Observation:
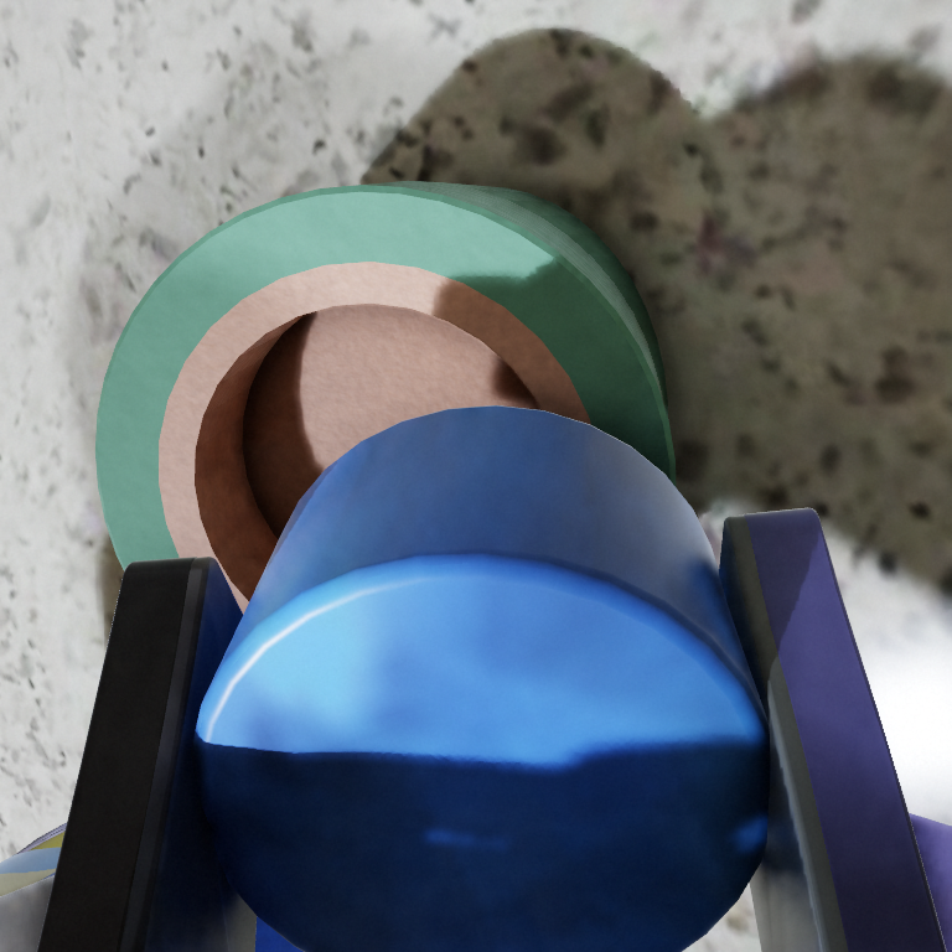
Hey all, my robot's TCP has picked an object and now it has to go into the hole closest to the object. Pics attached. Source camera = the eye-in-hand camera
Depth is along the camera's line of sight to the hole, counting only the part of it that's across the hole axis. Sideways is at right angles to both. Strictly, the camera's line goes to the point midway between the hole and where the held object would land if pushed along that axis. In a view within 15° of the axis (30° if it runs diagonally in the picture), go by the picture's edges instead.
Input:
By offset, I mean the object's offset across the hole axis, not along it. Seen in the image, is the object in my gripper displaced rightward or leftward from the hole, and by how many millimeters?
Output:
Rightward, 16.0 mm
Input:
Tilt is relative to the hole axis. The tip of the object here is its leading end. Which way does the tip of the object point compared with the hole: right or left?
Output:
Left
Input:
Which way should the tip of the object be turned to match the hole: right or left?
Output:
Right
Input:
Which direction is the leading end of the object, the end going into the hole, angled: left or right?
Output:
left
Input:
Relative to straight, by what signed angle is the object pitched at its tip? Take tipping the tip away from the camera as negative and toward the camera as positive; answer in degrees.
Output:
+6°
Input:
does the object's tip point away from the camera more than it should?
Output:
no
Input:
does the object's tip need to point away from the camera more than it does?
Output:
yes
